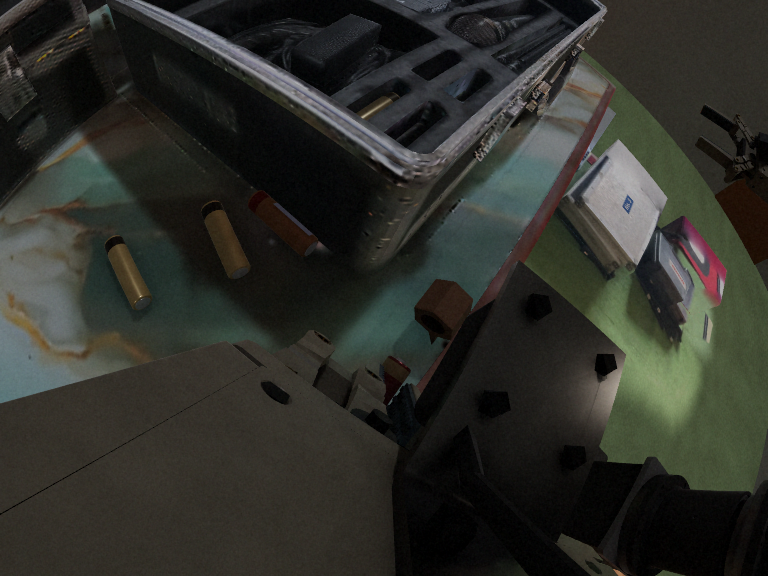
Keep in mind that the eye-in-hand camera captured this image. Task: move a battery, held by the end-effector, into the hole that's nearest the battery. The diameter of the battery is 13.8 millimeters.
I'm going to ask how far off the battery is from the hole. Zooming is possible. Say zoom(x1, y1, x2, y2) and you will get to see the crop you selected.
zoom(360, 290, 490, 420)
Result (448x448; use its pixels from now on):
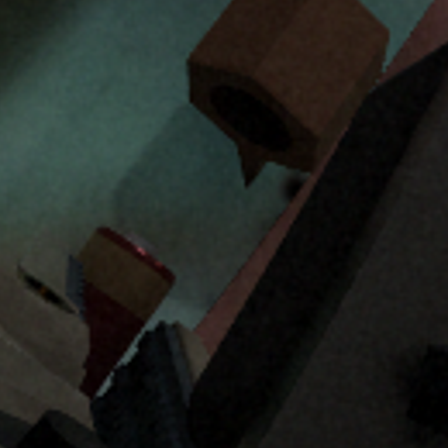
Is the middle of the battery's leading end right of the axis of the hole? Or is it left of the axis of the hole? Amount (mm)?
Left, 1.4 mm
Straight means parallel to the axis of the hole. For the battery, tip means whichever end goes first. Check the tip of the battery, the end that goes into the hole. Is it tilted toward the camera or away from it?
Toward the camera
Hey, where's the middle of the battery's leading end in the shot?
(144, 241)
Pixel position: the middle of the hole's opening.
(250, 118)
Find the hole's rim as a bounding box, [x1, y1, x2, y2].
[209, 84, 292, 151]
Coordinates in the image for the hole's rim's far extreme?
(238, 133)
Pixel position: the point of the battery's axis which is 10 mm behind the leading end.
(104, 298)
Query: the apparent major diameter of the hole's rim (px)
99 px
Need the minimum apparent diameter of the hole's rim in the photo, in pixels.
38 px
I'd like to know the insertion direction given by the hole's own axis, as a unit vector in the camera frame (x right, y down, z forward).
[0.60, -0.70, 0.38]
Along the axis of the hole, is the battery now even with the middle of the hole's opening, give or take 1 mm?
No
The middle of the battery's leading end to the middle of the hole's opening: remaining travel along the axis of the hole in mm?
23.7 mm
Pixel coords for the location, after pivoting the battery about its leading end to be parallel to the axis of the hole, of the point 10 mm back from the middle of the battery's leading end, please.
(103, 295)
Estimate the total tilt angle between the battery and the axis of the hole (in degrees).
11 degrees
